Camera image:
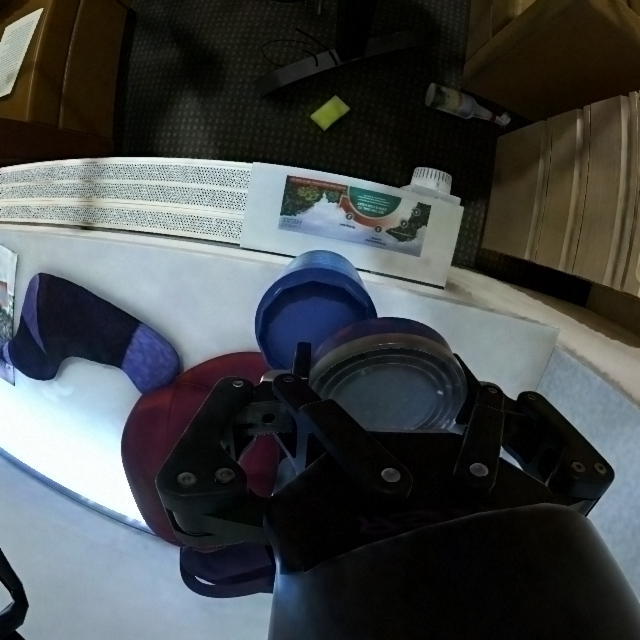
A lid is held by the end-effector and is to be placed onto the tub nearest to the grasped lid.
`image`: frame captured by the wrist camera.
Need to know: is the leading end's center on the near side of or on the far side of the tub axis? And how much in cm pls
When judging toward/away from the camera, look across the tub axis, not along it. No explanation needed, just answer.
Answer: far side, 1.59 cm
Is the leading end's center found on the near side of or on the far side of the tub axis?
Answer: far side
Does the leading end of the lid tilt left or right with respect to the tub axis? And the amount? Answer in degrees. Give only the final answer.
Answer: right, 3 degrees
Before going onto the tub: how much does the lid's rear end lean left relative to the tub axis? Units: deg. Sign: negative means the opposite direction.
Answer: +3
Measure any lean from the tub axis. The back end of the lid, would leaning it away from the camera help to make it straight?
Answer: No
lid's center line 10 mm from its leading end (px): (384, 396)
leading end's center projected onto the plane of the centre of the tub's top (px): (374, 356)
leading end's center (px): (381, 381)
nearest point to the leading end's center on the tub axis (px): (312, 360)
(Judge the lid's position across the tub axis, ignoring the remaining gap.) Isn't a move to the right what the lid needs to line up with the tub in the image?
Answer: No
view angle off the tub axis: 22 degrees
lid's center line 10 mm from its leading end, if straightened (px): (385, 392)
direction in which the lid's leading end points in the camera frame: [0.05, -0.53, 0.85]
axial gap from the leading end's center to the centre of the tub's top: 2.84 cm
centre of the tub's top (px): (314, 337)
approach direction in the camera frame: [0.02, -0.33, 0.94]
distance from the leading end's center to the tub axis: 3.52 cm
